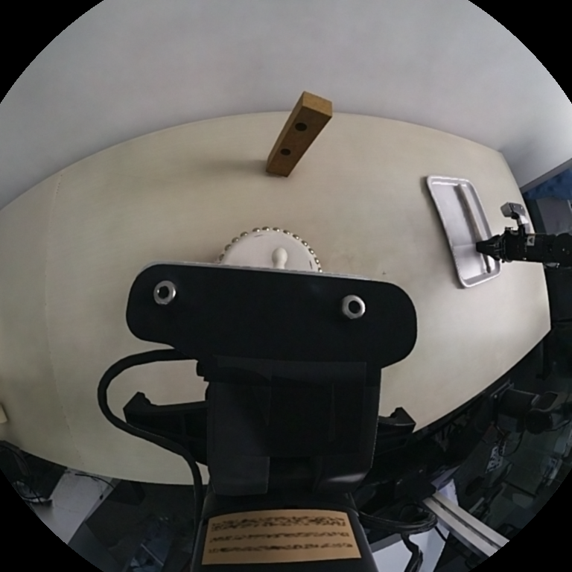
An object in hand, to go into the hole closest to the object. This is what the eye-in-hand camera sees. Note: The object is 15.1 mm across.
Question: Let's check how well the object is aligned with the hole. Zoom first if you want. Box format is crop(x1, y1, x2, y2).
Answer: crop(120, 80, 380, 340)
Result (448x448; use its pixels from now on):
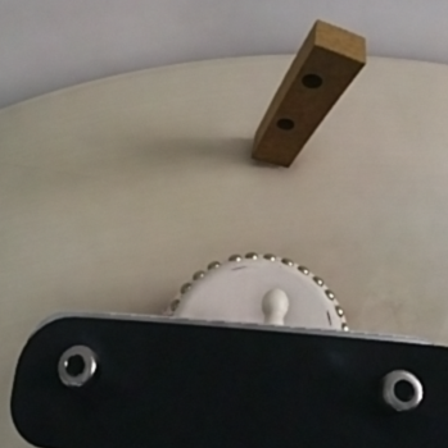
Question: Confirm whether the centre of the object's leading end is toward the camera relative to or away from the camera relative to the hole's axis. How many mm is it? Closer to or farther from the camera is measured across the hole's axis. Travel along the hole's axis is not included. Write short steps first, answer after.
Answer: Leading end at [275, 290], hole at [312, 81]
Gap along the axis ≈ 178.5 mm
Pushed straight in, it lands at [299, 74]
Its miss has a component of 5.5 px toward the camera
Scale that way ≈ 0.9 px/mm
Offset = 5.5 / 0.9 = 6.1 mm
So: toward, 6.1 mm
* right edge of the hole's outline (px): [322, 82]
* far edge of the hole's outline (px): [311, 88]
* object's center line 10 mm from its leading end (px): [274, 305]
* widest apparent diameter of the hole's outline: 21 px
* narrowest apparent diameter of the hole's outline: 14 px
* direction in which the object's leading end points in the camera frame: [0.06, -0.93, 0.35]
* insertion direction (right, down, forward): [0.09, -0.98, 0.15]
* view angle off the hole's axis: 42°
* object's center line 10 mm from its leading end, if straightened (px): [274, 306]
